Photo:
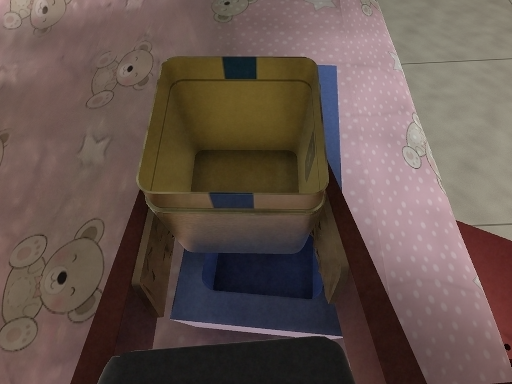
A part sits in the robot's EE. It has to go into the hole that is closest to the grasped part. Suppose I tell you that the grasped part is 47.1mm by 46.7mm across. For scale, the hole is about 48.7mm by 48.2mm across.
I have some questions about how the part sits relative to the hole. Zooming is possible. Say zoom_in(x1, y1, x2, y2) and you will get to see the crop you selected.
zoom_in(90, 40, 390, 340)
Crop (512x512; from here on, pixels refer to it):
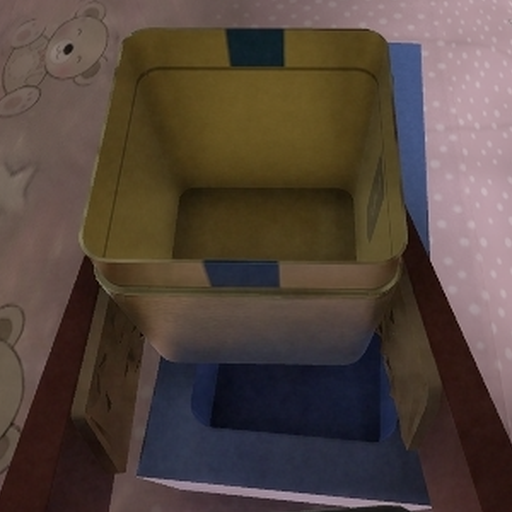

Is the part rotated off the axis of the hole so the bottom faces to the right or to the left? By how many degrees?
Left, 1 degree

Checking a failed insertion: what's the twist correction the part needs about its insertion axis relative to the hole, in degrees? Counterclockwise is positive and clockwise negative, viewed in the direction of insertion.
-4°

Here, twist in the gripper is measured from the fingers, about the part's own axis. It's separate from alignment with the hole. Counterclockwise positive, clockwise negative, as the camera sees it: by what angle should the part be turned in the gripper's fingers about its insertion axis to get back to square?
5°

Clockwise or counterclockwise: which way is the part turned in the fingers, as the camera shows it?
clockwise

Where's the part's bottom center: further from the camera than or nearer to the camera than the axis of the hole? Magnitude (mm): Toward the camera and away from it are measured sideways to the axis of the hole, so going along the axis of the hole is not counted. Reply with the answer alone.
Further, 12.7 mm

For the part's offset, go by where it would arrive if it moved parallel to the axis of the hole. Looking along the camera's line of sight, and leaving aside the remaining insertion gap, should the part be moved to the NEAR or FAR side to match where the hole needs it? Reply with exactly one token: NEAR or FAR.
NEAR

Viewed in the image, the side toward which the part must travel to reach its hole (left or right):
Right

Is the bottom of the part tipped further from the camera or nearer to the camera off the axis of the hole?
Further

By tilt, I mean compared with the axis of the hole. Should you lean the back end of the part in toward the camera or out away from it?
away

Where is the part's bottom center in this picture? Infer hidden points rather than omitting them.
(263, 267)

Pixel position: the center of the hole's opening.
(298, 334)

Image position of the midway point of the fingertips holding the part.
(255, 256)

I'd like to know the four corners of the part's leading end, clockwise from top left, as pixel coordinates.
(176, 185), (358, 186), (368, 366), (152, 362)

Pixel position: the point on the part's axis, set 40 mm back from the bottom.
(252, 167)

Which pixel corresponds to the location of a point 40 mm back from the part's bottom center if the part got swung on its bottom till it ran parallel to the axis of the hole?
(248, 162)

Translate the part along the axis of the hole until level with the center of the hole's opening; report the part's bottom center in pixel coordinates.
(267, 291)

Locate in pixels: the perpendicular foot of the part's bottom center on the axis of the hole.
(298, 314)

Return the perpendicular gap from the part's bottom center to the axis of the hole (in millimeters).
14.5 mm
